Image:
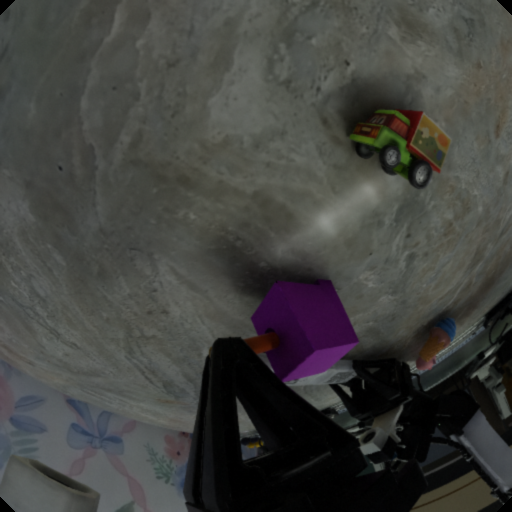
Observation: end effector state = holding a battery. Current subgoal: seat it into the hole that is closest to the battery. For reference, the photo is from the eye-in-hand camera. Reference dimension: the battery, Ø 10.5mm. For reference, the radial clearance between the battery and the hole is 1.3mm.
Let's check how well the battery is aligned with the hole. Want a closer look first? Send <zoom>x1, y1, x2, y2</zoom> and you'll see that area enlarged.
<zoom>210, 270, 310, 370</zoom>
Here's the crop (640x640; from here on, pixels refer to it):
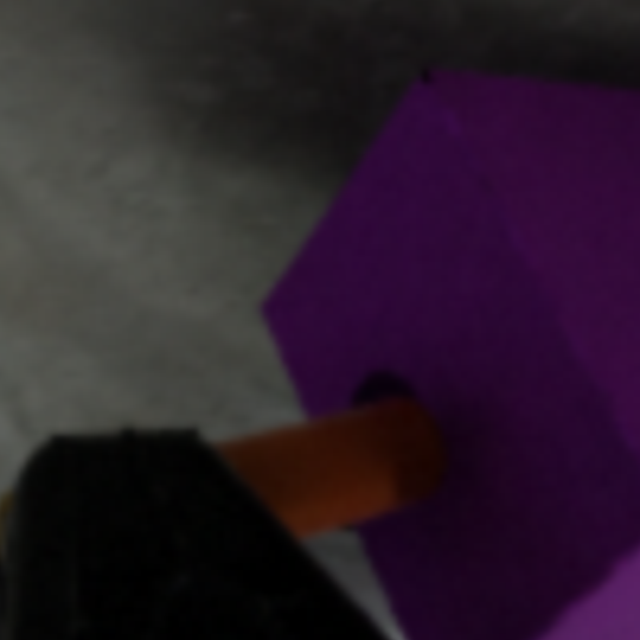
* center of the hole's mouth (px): [385, 433]
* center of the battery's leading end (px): [413, 447]
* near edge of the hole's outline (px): [425, 430]
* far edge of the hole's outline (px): [347, 436]
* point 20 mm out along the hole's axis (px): [213, 442]
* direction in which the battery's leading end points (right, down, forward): [0.77, 0.01, 0.64]
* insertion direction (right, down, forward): [0.83, 0.15, 0.54]
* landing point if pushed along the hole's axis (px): [430, 446]
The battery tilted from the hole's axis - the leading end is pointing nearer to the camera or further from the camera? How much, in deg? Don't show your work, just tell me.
further, 4.1°
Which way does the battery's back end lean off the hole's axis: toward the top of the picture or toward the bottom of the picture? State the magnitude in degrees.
down, 9.5°
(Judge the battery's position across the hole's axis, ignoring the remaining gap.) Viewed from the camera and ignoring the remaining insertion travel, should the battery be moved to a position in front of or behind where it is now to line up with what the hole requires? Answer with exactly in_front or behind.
behind
